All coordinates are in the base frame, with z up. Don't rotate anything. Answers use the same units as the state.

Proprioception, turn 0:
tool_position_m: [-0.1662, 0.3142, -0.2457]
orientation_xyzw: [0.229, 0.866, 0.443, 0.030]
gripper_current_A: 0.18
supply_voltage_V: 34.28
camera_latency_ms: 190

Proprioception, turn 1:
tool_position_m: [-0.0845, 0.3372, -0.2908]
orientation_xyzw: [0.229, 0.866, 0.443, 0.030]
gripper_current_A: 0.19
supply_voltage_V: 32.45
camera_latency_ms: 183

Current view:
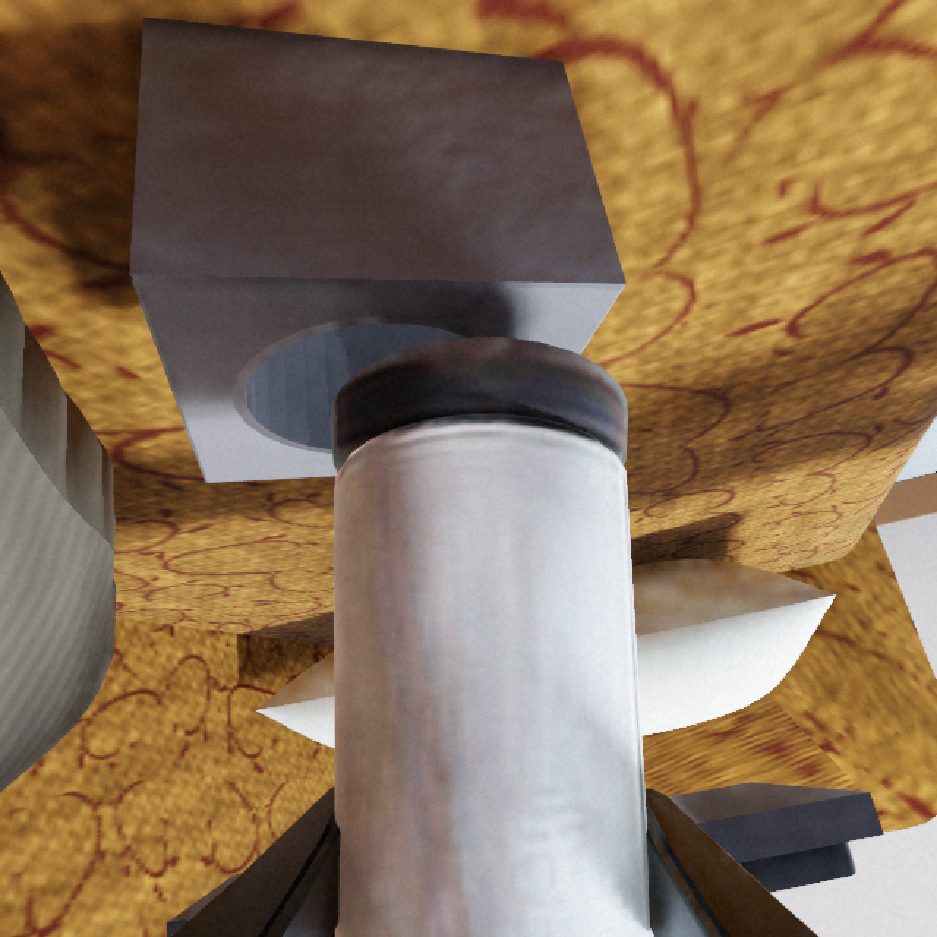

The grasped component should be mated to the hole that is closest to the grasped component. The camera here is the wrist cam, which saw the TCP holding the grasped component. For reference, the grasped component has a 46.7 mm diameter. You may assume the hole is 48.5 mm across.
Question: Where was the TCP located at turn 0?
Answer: [-0.1662, 0.3142, -0.2457]
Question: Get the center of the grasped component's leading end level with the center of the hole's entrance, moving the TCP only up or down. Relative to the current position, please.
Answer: [0.0000, 0.0000, -0.0178]
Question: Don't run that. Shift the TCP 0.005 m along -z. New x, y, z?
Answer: [-0.0845, 0.3372, -0.2958]
